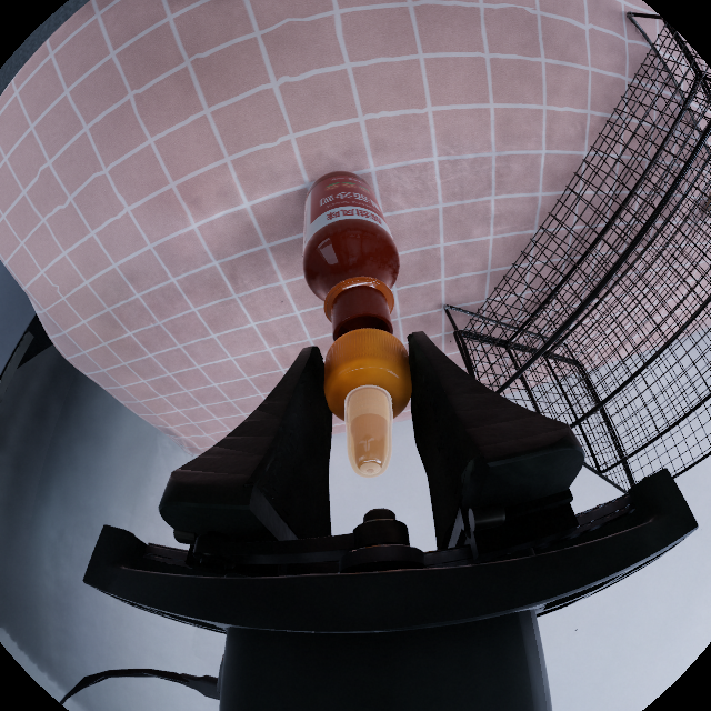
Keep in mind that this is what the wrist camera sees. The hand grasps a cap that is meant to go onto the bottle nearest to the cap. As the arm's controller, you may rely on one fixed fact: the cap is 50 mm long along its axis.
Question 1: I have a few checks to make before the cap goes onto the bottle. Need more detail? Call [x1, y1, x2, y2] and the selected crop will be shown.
[250, 280, 500, 530]
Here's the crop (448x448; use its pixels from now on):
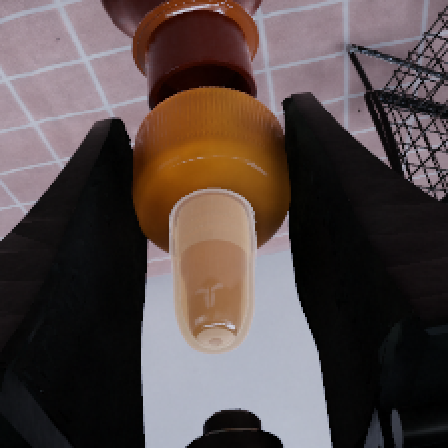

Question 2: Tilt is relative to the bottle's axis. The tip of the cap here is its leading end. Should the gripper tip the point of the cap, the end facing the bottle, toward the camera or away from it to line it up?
Toward the camera

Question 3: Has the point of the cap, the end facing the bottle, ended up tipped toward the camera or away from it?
Away from it

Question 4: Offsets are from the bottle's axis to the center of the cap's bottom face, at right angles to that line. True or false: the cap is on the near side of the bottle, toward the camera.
False

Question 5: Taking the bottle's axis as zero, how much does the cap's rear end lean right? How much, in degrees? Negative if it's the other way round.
-3

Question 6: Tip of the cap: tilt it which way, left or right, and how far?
3° to the left
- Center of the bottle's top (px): x=203, y=99
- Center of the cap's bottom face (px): x=209, y=150
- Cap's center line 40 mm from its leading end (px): x=219, y=297
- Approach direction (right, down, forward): [-0.10, -0.76, 0.64]
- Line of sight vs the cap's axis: 36°
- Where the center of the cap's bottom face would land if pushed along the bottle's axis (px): x=202, y=107
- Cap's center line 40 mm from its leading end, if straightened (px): x=238, y=328
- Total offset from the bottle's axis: 2.5 mm
